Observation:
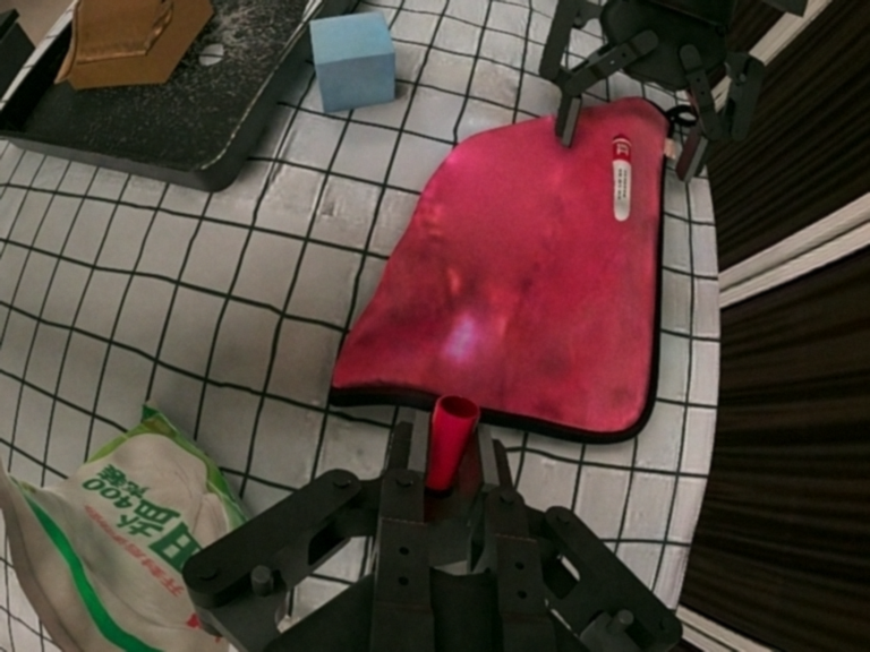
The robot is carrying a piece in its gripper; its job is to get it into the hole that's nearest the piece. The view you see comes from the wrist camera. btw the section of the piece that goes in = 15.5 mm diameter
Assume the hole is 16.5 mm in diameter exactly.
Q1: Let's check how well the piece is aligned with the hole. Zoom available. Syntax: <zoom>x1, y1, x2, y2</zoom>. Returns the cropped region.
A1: <zoom>370, 370, 530, 530</zoom>
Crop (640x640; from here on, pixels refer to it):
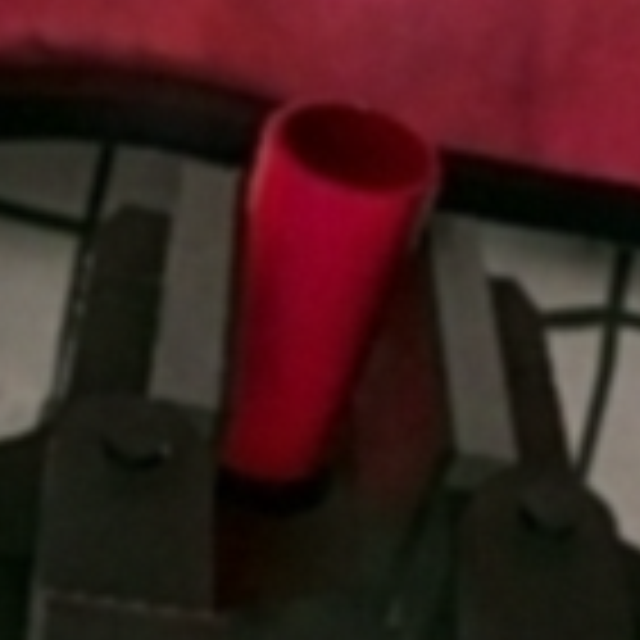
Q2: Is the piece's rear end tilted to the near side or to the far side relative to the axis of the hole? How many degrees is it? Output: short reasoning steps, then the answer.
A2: If it were straight, the piece would be seen about 56° from end-on
It's seen about 49° from end-on
Its rear end leans 56 - 49 = 7° to the near side, so its leading end points to the far side
=> Near side, 7 deg
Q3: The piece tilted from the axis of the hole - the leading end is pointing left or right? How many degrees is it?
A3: Right, 1 deg
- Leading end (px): (262, 439)
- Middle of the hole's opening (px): (256, 464)
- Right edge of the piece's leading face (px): (329, 459)
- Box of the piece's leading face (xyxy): [195, 393, 330, 487]
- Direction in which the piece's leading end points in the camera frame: [-0.23, 0.90, 0.36]
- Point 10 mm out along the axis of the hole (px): (282, 387)
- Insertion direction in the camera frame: [-0.26, 0.93, 0.24]
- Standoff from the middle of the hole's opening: 3.1 mm
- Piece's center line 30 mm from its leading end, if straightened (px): (345, 189)
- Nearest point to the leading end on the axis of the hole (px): (264, 441)
